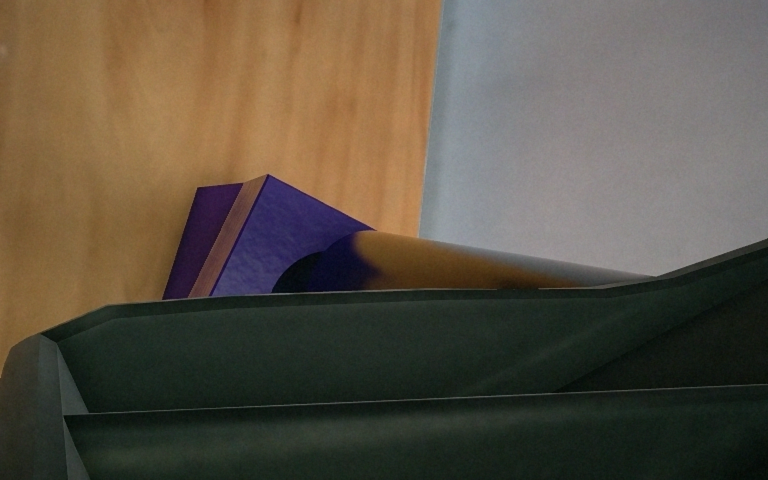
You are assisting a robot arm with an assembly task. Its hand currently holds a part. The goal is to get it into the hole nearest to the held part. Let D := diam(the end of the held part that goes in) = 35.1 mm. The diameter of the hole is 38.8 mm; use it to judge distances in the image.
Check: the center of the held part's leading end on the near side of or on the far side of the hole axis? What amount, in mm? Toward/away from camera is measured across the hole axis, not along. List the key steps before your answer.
Leading end at (367, 291), hole at (331, 317)
Gap along the axis ≈ 8.3 mm
Pushed straight in, it lands at (357, 290)
Its miss has a component of 19.1 px to the far side
Scale that way ≈ 3.25 px/mm
Offset = 19.1 / 3.25 = 5.9 mm
So: 5.9 mm to the far side
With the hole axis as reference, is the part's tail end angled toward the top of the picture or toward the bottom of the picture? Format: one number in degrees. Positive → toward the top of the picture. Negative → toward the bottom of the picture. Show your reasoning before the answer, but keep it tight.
Leading end at (367, 291)
10 mm back along its center line: (378, 296)
If it were straight, that would be at (379, 294)
The difference has a component of 2.6 px toward the bottom of the picture
At about 3.68 px/mm, that's 2.6 / 3.68 = 0.7 mm
Its tail end leans asin(0.7 / 10) = 4° that way, so its leading end points toward the top of the picture
So: -4
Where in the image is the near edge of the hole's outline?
(267, 302)
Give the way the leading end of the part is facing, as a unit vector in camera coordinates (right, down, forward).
[-0.33, -0.06, 0.94]
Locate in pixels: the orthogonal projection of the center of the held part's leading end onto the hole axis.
(340, 319)
